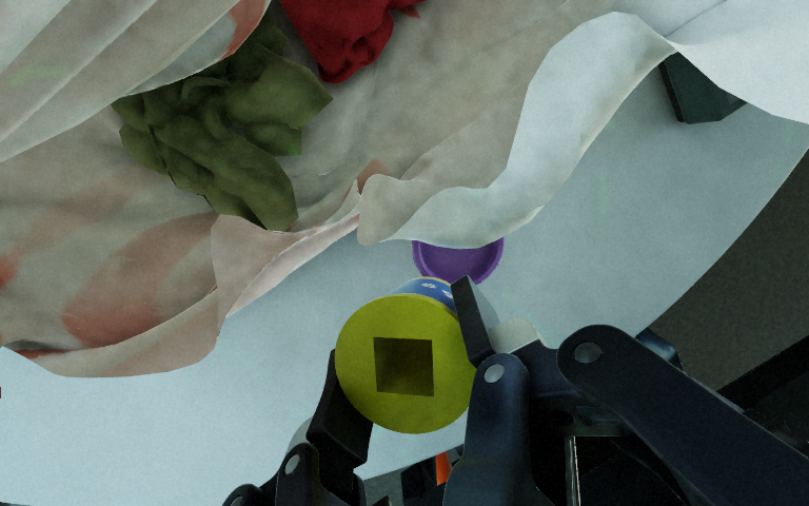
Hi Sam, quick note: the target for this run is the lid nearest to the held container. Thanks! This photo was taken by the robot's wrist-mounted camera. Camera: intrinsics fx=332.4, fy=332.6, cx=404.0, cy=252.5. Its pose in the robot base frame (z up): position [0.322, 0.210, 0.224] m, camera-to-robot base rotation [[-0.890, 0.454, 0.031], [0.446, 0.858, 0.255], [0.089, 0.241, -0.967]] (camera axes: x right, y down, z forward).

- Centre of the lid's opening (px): [459, 245]
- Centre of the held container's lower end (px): [428, 316]
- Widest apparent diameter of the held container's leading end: 83 px
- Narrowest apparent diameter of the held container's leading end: 78 px
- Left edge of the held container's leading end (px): [387, 313]
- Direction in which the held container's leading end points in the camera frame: [0.21, -0.19, 0.96]
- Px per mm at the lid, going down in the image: 1.8
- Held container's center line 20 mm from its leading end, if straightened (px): [436, 337]
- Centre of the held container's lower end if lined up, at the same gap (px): [477, 261]
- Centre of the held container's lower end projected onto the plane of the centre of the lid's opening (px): [418, 291]
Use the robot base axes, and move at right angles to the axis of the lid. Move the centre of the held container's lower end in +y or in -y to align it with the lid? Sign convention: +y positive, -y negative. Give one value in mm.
-12.9
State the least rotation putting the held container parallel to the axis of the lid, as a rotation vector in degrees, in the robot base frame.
[-10, -14, 0]
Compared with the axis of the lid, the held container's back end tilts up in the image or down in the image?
Up
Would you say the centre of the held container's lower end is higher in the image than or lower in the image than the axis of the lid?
Lower
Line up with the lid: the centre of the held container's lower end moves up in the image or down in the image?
Up
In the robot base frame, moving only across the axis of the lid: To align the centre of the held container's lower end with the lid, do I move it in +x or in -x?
-x
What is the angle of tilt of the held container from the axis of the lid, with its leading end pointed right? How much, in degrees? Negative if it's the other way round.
17.3
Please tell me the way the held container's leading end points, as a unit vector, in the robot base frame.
[-0.25, 0.17, -0.95]
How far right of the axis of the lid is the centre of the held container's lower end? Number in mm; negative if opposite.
-21.5
